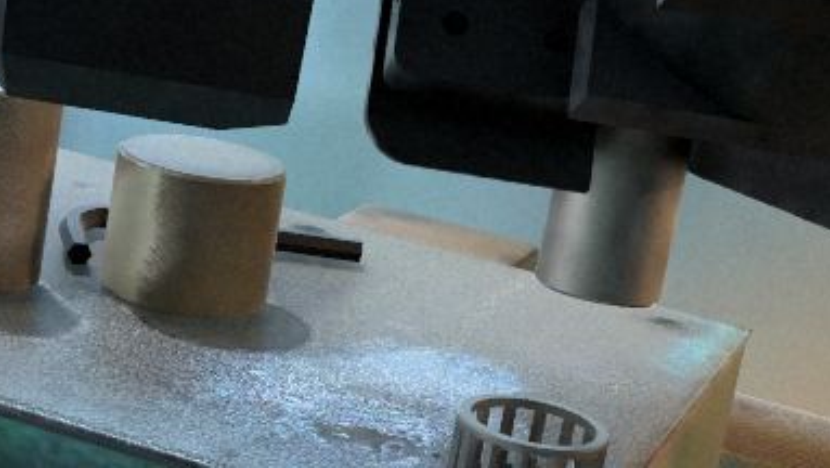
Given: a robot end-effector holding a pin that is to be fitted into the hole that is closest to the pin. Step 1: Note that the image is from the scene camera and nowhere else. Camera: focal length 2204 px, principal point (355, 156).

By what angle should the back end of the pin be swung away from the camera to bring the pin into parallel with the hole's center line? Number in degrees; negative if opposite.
-3

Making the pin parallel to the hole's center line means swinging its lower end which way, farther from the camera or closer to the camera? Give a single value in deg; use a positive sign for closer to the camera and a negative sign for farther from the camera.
-3

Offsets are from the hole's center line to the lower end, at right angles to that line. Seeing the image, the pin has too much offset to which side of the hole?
The right

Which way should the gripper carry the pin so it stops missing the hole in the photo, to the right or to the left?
It should carry it to the left.

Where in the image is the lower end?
(596, 290)

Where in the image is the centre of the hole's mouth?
(533, 421)

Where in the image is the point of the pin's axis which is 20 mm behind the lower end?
(621, 166)

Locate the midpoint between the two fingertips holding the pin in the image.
(610, 129)

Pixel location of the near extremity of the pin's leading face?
(594, 303)

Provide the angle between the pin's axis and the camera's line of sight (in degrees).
78 degrees

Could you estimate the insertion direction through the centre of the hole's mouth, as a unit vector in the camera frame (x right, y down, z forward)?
[-0.17, 0.96, 0.22]

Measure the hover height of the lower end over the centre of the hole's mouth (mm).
23.1 mm

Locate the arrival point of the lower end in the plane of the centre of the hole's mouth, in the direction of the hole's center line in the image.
(568, 427)

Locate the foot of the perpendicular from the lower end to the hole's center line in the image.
(561, 283)
